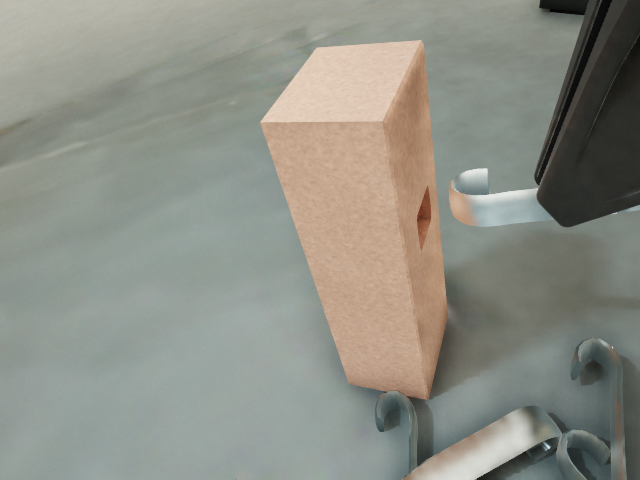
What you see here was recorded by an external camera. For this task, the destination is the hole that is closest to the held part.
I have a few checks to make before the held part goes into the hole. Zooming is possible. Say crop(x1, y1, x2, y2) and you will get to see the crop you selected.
crop(370, 130, 540, 300)
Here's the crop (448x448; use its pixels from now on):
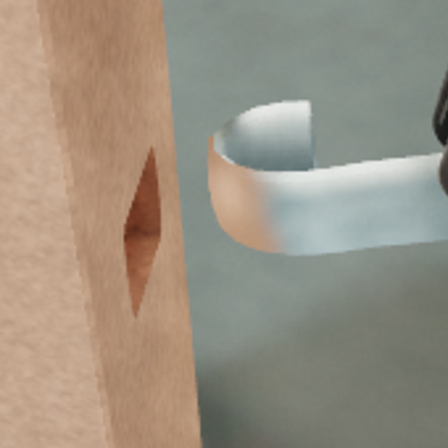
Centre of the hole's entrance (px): [143, 231]
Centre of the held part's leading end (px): [211, 184]
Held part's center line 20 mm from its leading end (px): [427, 163]
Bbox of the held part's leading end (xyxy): [202, 129, 219, 237]
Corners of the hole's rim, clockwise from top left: [153, 137], [162, 229], [133, 326], [122, 234]
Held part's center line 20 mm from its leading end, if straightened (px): [426, 195]
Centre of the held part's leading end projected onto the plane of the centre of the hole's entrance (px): [148, 181]

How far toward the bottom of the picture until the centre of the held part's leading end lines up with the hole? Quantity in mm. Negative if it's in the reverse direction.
5

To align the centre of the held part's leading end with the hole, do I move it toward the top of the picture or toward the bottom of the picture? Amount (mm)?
Down, 5 mm

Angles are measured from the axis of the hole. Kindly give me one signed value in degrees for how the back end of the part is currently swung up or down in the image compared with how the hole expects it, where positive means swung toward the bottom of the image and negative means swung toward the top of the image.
-8.6°

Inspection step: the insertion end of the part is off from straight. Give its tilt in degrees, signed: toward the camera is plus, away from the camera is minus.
2.2°

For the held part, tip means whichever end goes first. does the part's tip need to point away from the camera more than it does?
yes
